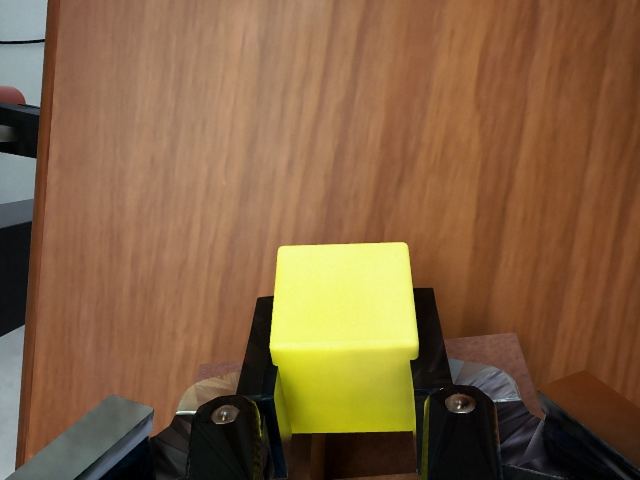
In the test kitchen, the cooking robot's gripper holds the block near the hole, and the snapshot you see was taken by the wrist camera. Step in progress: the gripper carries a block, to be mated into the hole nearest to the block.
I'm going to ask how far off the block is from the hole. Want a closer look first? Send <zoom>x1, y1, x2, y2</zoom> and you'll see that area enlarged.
<zoom>190, 130, 540, 480</zoom>
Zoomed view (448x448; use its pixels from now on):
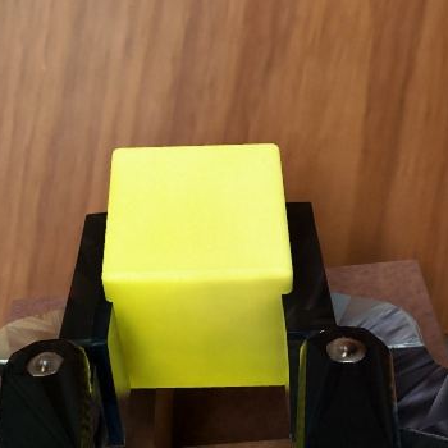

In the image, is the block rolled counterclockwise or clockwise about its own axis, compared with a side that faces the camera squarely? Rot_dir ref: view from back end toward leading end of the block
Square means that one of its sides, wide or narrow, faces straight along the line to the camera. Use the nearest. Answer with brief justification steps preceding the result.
Across its leading end, its midline runs from (125, 319) to (284, 316)
Square to the camera, that would run from (125, 322) to (284, 314)
So it's rolled about 2° clockwise
So: clockwise

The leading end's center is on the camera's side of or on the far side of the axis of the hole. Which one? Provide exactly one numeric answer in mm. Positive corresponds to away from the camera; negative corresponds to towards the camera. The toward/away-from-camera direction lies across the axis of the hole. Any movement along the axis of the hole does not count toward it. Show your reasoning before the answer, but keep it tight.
Leading end at (204, 318), hole at (238, 372)
Gap along the axis ≈ 13.1 mm
Pushed straight in, it lands at (214, 370)
Its miss has a component of 6.2 px away from the camera
Scale that way ≈ 3.92 px/mm
Offset = 6.2 / 3.92 = 1.6 mm
So: 1.6

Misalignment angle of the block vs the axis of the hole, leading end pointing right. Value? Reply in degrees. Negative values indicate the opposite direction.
-5

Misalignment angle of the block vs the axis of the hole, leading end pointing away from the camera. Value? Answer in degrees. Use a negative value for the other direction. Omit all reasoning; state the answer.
11

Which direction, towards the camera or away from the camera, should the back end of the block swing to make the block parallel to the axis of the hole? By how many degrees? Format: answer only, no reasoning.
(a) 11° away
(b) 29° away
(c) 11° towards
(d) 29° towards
a
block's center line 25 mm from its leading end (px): (199, 222)
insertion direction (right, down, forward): [0.17, 0.85, 0.50]
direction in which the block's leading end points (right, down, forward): [0.06, 0.76, 0.65]
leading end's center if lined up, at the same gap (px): (229, 320)
